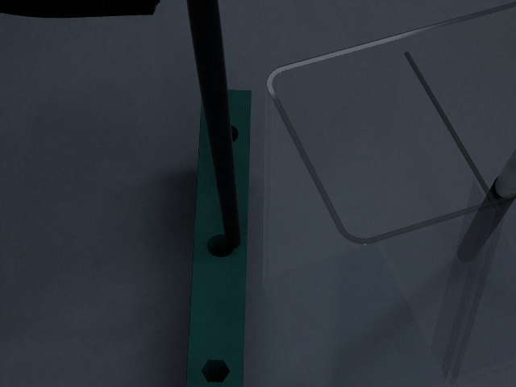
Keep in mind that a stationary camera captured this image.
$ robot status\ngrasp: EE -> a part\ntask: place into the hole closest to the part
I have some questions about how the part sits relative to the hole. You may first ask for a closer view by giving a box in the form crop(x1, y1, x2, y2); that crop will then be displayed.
crop(160, 190, 270, 300)
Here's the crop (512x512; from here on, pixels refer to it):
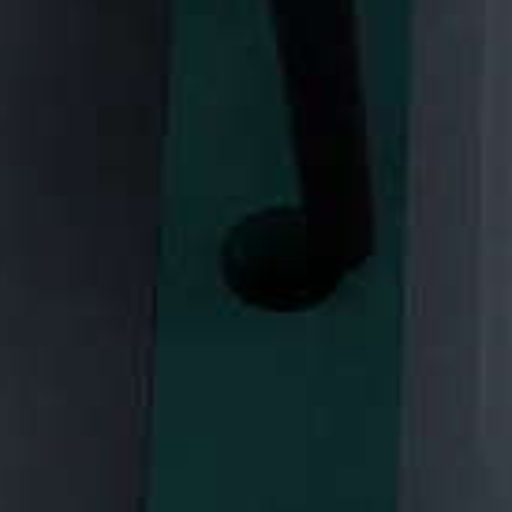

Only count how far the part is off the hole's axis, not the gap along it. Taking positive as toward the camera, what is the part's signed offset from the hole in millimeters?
+1.9 mm

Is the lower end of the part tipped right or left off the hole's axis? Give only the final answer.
Right

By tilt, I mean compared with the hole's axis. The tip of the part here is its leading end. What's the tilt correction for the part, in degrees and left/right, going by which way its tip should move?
5° left

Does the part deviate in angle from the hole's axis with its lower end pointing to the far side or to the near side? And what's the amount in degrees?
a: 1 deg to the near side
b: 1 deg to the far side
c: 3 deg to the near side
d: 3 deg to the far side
c

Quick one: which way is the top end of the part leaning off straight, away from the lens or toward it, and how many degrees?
Away from the lens, 3°
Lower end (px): (345, 257)
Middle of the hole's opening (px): (283, 258)
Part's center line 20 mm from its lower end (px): (319, 55)
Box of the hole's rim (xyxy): [218, 205, 347, 312]
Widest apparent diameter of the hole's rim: 128 px
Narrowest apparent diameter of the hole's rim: 106 px
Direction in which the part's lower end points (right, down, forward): [0.07, 0.63, 0.77]
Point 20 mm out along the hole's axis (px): (285, 71)
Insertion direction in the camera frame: [-0.03, 0.59, 0.80]
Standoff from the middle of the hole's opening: 3.0 mm
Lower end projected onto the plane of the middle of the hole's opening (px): (345, 285)
